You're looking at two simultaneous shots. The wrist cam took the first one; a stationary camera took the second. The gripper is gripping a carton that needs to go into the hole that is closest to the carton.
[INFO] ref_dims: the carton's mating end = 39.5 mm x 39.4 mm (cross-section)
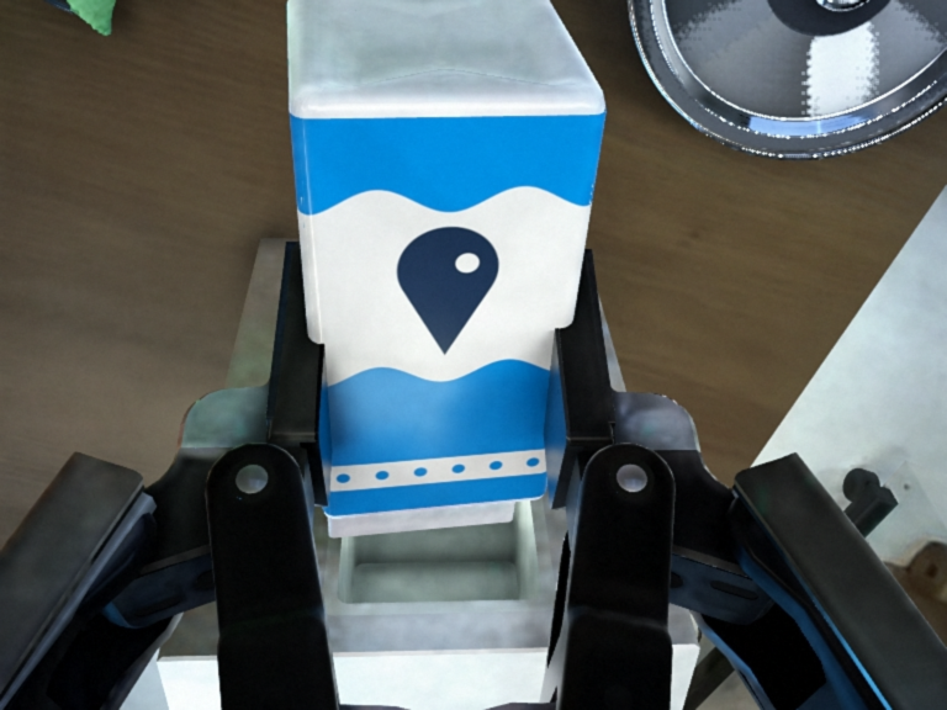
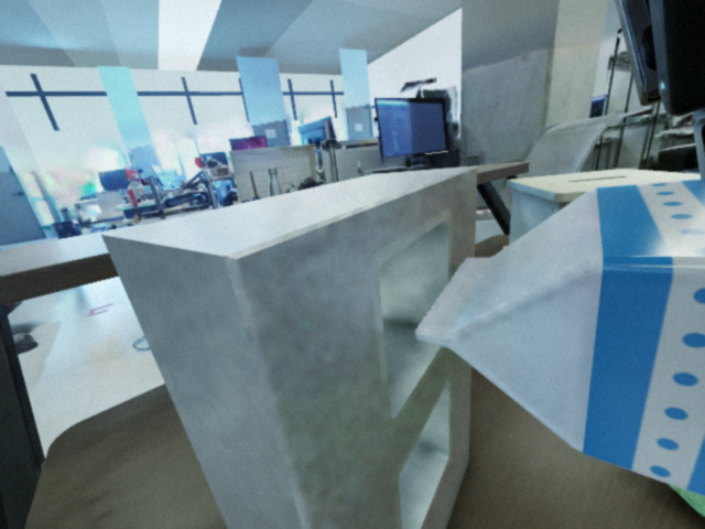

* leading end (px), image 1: [421, 526]
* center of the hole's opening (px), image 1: [438, 524]
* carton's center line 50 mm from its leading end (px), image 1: [425, 344]
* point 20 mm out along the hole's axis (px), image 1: [439, 456]
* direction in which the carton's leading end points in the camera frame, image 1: [-0.05, 0.75, 0.66]
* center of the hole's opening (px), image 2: [423, 309]
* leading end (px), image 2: [443, 291]
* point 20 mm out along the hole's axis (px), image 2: [505, 327]
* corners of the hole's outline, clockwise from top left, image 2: [377, 265], [448, 217], [449, 334], [392, 423]
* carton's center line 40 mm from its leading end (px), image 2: [660, 315]
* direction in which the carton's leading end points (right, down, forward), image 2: [-0.79, -0.05, 0.61]
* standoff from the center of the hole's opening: 4.3 mm
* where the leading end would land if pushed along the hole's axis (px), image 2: [428, 289]
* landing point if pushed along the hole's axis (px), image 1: [421, 540]

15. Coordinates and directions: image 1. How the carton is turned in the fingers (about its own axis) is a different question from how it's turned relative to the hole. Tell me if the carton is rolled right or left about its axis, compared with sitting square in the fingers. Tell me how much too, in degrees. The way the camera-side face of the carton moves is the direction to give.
right, 6°

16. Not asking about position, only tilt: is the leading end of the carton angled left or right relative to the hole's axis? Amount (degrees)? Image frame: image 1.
left, 1°

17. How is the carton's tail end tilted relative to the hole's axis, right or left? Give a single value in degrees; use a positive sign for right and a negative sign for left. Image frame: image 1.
1

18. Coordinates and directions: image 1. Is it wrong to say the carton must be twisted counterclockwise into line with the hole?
Yes

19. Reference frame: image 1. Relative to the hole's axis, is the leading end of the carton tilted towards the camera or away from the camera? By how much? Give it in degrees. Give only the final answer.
away, 4°

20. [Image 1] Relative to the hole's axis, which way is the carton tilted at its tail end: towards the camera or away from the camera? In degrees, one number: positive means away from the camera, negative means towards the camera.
-4

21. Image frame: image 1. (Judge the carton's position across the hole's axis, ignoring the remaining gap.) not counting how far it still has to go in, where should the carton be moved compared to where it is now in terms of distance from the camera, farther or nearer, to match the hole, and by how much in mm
farther, 4.6 mm

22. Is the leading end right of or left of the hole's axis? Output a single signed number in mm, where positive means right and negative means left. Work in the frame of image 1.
-3.6

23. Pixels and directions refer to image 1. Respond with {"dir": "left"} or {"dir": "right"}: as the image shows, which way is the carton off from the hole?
{"dir": "left"}
